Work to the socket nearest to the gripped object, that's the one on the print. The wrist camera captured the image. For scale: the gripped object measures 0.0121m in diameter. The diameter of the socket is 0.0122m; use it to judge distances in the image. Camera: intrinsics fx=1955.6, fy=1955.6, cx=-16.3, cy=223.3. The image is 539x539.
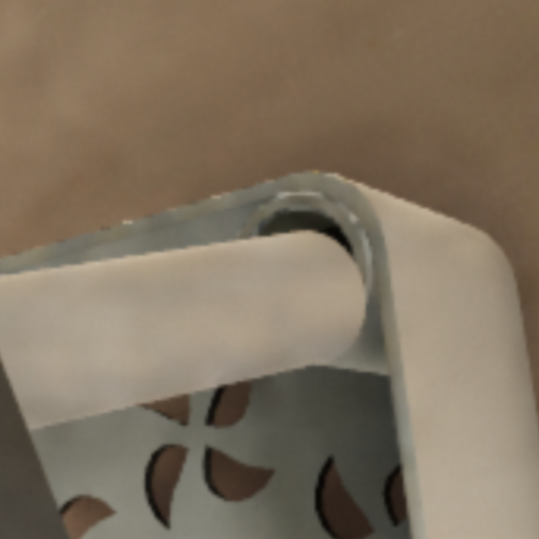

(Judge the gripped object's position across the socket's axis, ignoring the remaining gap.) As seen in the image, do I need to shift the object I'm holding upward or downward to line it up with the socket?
upward
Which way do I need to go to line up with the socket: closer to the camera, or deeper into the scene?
Deeper into the scene.
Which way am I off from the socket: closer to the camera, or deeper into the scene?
Closer to the camera.
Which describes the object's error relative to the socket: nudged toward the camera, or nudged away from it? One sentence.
It's nudged toward the camera.
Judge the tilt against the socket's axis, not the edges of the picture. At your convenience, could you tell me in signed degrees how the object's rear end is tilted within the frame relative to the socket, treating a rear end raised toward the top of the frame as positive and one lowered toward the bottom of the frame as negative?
-13.3°
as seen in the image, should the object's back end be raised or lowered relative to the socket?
it should be raised.
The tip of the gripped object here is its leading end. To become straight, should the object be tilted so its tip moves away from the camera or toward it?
It should be tilted so its tip moves away from the camera.
